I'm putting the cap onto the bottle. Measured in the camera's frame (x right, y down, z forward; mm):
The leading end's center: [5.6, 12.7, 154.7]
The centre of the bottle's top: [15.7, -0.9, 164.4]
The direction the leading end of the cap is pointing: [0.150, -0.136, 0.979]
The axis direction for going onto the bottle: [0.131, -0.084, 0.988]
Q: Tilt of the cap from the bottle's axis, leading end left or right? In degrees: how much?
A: 1° right
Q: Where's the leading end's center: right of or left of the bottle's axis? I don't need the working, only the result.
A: left
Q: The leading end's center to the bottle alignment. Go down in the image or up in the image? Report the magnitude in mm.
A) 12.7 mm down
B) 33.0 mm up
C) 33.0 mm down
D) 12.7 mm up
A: D
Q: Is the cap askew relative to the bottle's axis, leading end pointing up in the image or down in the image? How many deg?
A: 3° up
